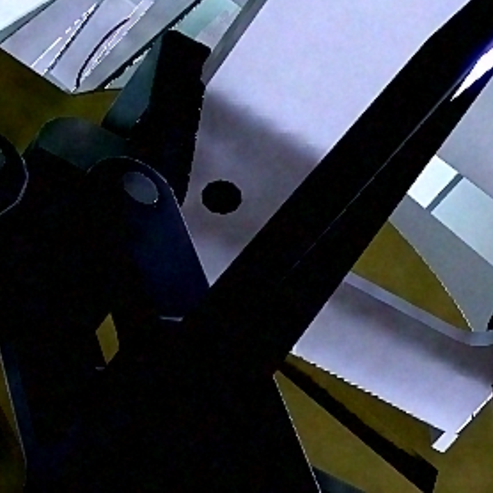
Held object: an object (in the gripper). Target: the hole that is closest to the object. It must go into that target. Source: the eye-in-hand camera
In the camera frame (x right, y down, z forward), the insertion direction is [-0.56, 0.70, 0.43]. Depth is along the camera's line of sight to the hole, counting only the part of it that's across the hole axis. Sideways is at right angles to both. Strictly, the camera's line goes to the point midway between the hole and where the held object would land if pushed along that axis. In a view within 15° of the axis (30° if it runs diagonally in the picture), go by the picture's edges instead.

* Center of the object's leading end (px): [263, 349]
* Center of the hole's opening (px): [269, 345]
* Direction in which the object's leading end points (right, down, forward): [-0.53, 0.77, 0.37]
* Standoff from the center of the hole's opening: 2.5 mm
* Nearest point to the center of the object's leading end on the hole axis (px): [278, 335]
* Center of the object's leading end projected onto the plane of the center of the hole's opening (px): [254, 358]
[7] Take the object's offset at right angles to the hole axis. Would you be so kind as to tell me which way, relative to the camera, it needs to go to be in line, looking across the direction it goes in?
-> Away from the camera
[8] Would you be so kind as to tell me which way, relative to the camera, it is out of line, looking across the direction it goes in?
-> Toward the camera
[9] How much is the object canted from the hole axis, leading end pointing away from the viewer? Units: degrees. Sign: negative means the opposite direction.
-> -3
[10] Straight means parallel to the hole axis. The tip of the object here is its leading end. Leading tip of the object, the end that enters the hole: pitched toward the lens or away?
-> Toward the lens
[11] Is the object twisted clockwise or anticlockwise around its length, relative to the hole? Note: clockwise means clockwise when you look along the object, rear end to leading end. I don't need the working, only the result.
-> Anticlockwise
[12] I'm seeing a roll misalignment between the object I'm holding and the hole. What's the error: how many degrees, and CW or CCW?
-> 16° CCW
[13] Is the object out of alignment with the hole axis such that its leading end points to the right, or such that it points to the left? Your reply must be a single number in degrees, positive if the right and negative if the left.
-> 5
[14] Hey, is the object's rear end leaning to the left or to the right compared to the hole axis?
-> Left
